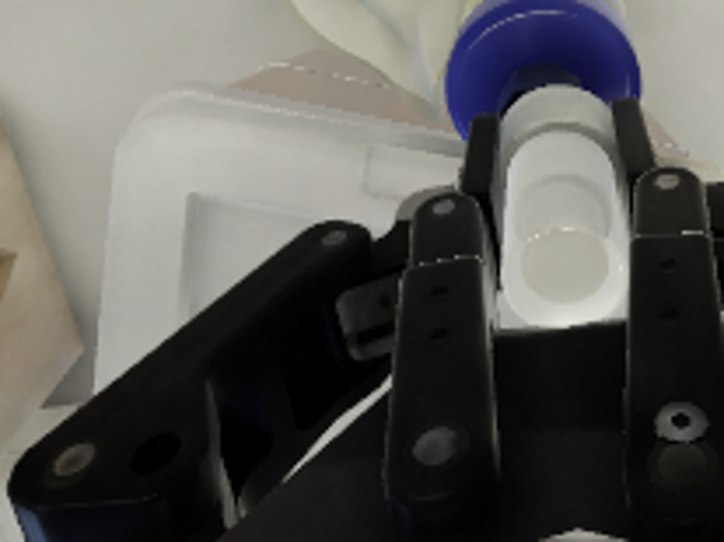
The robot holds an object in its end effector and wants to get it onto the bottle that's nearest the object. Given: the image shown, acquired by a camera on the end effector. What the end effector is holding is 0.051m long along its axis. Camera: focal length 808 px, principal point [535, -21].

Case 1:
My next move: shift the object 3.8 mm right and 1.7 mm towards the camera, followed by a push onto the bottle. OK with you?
Not yet. That move goes the wrong way. Shift the object 3.8 mm left and 1.7 mm towards the camera. Then push it straight on.
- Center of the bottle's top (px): [542, 128]
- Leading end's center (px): [558, 140]
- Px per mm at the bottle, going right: 4.3
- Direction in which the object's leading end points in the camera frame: [0.01, -0.28, 0.96]
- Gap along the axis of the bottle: 2.8 mm
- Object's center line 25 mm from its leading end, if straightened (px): [559, 199]
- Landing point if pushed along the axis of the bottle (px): [558, 134]
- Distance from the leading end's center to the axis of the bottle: 4.1 mm
